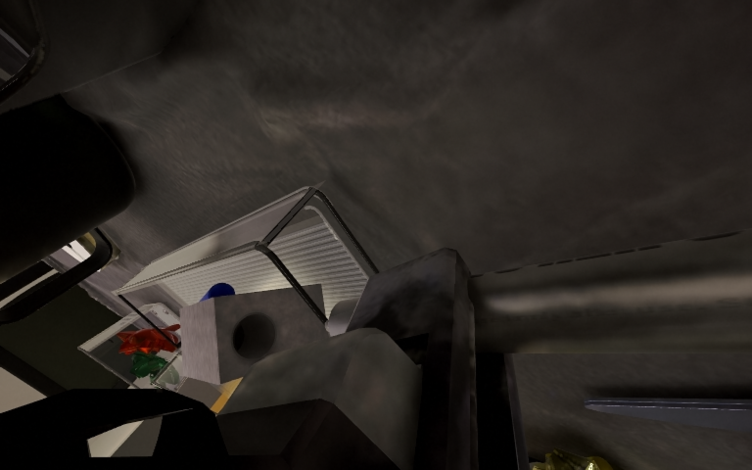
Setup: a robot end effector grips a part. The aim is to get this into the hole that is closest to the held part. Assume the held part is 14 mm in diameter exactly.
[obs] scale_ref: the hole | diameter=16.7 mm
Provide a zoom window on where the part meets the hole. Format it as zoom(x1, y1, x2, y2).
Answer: zoom(210, 240, 390, 420)
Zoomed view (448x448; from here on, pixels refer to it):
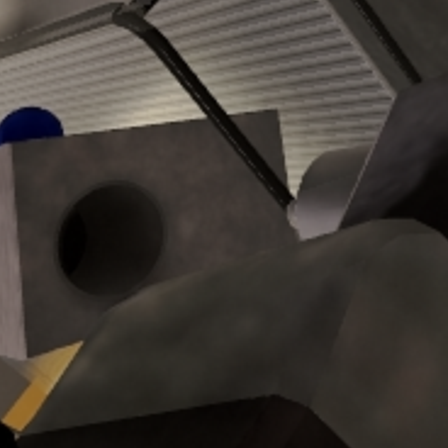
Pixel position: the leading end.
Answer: [292, 213]
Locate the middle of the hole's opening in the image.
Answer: [113, 239]
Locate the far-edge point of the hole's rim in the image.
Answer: [163, 235]
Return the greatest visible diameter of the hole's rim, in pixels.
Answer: 116 px
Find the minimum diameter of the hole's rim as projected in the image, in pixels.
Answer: 101 px
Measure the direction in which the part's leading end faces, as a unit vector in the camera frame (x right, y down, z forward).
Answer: [-0.73, 0.25, 0.63]
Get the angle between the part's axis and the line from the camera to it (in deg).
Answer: 38.5 deg
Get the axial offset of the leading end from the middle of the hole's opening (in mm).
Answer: 50 mm
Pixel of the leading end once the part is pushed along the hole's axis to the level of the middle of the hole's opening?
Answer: [108, 228]
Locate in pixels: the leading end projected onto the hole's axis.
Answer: [298, 228]
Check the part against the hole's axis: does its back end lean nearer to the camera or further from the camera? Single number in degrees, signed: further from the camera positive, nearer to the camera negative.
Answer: 3.5
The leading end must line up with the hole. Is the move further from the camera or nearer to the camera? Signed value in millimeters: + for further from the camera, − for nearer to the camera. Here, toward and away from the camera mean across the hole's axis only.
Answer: 1
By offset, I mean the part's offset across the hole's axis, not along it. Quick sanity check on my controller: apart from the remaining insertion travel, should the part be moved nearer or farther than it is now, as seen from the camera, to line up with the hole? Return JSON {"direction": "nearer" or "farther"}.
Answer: {"direction": "farther"}
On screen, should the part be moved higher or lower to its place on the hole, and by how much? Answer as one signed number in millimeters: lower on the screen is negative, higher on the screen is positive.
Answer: -2 mm
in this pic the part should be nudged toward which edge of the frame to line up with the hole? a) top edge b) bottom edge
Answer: b
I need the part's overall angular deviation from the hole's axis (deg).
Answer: 3.5 deg
